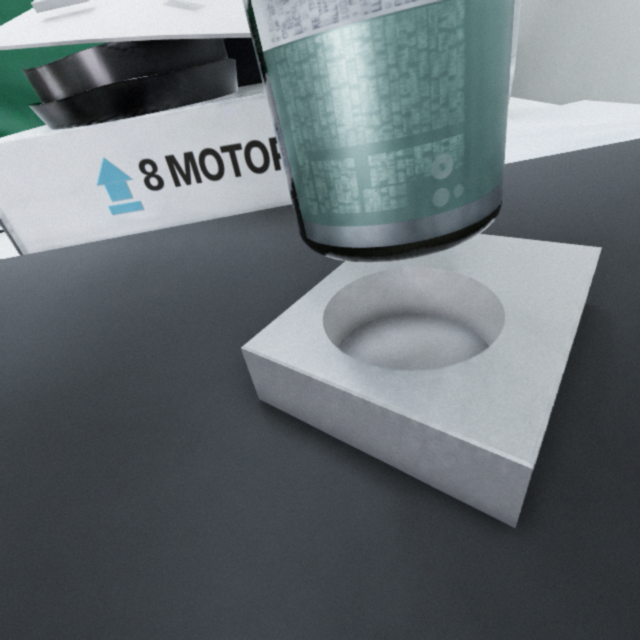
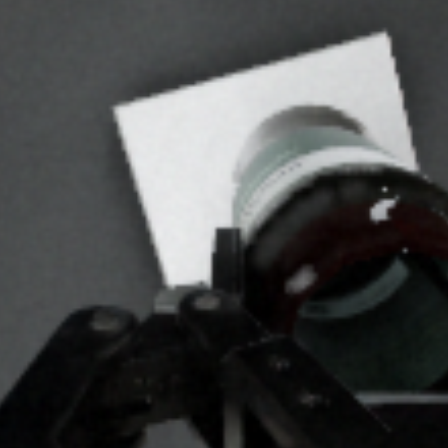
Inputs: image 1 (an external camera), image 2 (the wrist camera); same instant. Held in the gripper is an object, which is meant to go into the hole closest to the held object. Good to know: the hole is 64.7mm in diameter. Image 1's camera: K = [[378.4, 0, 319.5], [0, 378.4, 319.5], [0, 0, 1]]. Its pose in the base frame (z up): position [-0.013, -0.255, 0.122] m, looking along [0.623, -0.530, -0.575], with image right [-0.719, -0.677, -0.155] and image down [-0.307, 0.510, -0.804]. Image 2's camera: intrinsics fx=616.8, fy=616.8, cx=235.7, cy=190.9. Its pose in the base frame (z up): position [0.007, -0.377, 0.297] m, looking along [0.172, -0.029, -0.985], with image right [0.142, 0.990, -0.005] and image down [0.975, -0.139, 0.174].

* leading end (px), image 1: [395, 223]
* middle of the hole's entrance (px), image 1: [408, 309]
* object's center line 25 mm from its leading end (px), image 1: [387, 143]
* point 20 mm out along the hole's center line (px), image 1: [407, 261]
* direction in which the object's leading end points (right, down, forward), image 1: [0.20, 0.81, 0.54]
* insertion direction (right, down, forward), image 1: [0.15, 0.80, 0.57]
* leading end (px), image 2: [317, 209]
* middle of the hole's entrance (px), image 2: [309, 181]
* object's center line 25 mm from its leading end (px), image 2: [327, 228]
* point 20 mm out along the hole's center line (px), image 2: [315, 189]
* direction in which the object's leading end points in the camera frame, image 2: [-0.01, -0.23, 0.97]
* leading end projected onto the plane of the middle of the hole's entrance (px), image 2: [307, 194]
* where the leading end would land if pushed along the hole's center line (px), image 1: [398, 303]
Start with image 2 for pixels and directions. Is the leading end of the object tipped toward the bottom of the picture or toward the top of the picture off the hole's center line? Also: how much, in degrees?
up, 3°
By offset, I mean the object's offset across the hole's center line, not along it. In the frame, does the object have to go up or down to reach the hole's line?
It has to go up in the frame.
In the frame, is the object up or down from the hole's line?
It's down from the line in the frame.
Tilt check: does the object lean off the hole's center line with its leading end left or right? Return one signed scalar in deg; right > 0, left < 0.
-1
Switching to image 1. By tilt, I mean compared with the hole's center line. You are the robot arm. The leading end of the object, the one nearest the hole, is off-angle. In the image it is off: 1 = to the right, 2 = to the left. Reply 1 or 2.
1
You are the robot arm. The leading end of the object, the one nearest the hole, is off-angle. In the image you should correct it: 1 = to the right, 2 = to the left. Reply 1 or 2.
2
